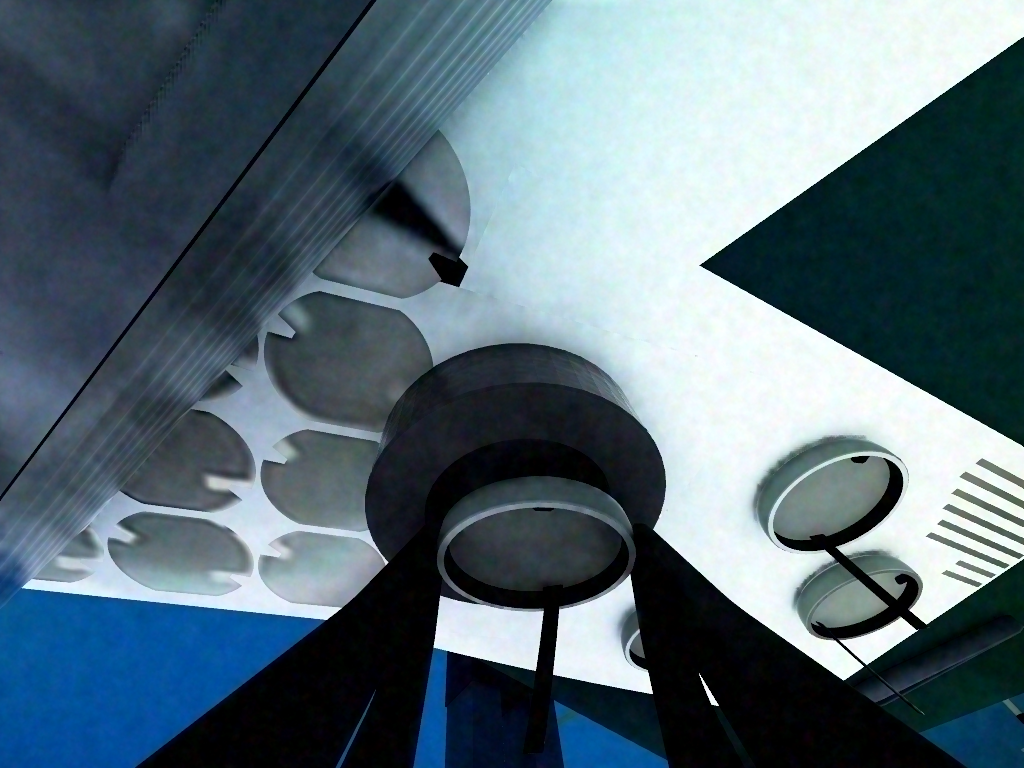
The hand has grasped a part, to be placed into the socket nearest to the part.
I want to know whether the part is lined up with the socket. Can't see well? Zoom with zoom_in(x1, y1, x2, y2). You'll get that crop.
zoom_in(290, 328, 730, 768)
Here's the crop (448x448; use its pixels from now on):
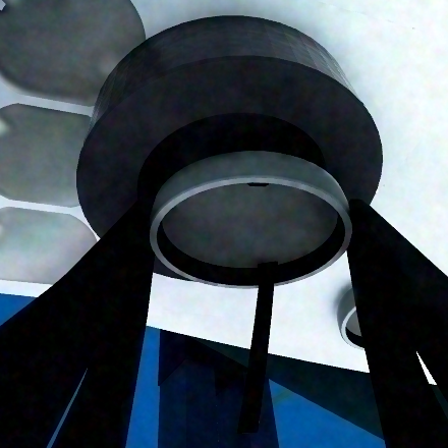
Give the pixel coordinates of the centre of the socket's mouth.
x=233, y=189
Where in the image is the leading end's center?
x=248, y=207
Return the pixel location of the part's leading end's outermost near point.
x=238, y=146
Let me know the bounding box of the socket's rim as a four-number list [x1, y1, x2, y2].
[136, 112, 327, 252]
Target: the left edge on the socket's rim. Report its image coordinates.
x=139, y=204
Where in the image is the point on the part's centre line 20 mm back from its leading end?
x=253, y=289
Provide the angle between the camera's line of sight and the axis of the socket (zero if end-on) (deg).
46.7
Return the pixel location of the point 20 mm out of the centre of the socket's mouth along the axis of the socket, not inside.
x=243, y=257
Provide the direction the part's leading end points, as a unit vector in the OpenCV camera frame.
[-0.01, -0.60, 0.80]
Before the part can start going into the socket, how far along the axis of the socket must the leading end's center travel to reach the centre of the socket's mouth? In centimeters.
0.61 cm
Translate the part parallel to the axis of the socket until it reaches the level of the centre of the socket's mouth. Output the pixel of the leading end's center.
x=245, y=189
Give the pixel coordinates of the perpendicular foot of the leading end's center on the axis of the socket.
x=236, y=208
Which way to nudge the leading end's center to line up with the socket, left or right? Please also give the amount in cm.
0.31 cm left
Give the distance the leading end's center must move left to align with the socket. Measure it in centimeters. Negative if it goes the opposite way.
0.31
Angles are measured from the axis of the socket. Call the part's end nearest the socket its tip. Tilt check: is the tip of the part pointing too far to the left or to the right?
right
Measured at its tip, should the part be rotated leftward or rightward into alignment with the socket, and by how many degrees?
Leftward, 5.5°
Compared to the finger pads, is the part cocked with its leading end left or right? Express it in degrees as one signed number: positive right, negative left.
-1.6
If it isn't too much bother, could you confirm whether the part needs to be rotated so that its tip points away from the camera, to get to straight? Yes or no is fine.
Yes
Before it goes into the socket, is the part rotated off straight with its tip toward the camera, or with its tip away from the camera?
It's rotated with its tip toward the camera.
